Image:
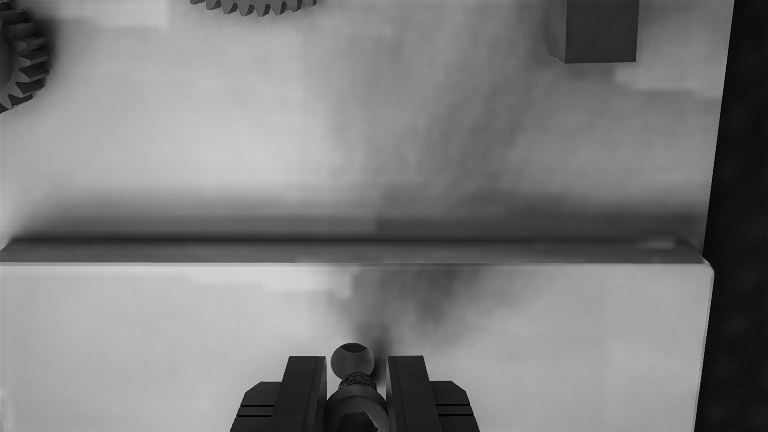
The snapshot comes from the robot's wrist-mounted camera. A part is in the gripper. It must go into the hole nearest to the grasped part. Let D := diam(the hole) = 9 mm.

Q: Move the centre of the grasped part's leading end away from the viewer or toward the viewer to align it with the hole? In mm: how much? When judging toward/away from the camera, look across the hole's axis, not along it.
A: 5.5 mm toward

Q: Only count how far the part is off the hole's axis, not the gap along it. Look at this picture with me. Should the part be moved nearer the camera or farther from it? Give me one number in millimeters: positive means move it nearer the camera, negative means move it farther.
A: +5.5 mm

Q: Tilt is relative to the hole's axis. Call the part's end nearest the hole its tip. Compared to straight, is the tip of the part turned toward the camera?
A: No

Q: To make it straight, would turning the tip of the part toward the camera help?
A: Yes
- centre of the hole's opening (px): (352, 362)
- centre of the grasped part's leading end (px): (357, 390)
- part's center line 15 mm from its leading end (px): (356, 410)
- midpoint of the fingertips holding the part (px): (355, 420)
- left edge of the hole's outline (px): (331, 361)
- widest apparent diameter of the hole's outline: 42 px
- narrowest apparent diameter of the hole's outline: 38 px
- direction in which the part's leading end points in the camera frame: [-0.02, -0.04, 1.00]
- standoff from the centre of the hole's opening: 1.9 mm
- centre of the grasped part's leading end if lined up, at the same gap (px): (352, 367)
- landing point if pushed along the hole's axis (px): (357, 386)
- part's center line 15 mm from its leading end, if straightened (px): (355, 429)
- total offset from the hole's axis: 5.7 mm
